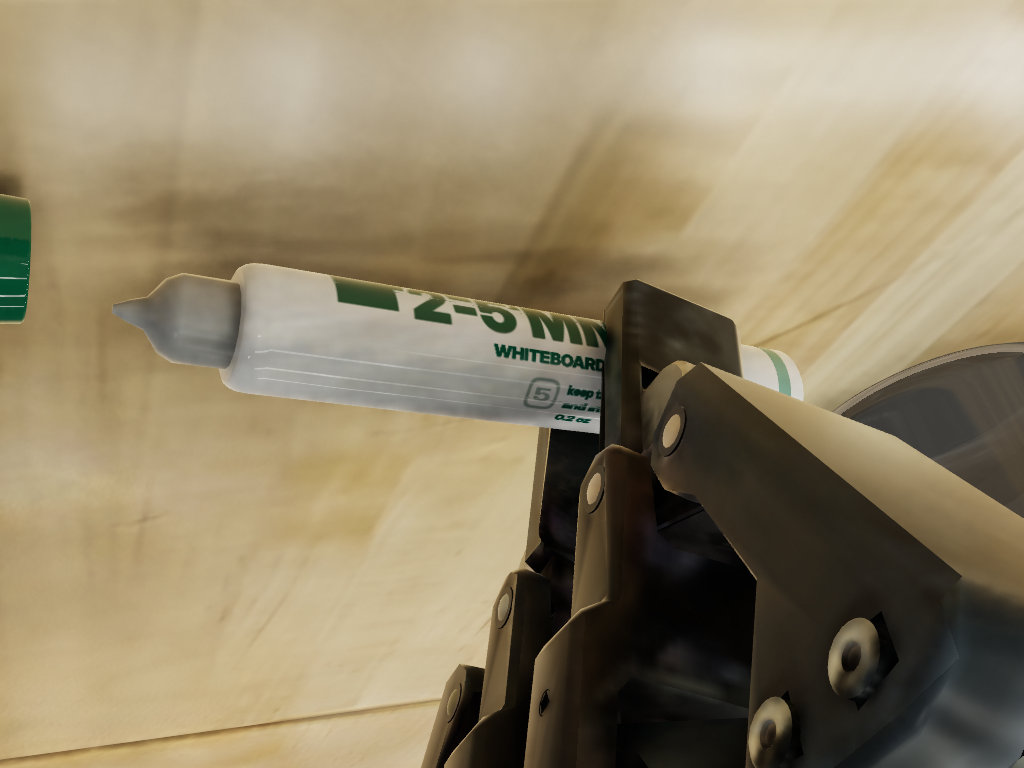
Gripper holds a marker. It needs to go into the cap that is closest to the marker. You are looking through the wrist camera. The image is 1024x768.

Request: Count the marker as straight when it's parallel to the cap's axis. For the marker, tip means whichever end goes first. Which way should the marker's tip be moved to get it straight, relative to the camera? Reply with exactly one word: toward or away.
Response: toward
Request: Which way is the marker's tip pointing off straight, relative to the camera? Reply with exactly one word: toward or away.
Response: away
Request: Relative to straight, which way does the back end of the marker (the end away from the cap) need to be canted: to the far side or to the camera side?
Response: Far side
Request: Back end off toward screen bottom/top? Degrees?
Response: Toward screen bottom, 4°
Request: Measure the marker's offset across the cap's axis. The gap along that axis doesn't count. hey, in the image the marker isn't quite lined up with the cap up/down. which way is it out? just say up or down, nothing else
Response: down
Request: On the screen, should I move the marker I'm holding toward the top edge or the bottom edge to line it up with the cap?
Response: top
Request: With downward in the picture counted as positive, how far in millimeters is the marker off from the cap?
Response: +5 mm
